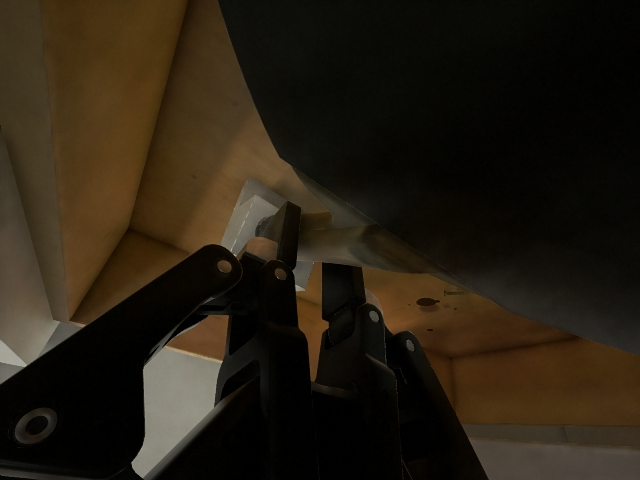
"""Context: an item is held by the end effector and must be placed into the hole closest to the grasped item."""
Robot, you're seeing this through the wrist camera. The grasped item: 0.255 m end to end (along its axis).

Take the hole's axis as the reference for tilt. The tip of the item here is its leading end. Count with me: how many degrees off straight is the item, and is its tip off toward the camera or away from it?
11 degrees, away from the camera.
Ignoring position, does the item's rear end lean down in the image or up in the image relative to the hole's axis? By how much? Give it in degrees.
8° down
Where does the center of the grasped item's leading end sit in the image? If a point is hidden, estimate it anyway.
(285,238)
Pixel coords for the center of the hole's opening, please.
(281,239)
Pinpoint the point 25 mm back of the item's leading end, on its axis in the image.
(304,238)
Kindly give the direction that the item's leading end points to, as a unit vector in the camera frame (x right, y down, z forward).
[-0.49, -0.01, 0.87]
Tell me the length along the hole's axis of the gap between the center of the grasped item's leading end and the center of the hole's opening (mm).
5
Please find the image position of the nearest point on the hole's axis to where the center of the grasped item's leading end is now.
(285,237)
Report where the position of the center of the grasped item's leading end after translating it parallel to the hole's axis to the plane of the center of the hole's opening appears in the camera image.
(281,239)
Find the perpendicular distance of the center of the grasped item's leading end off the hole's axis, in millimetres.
0
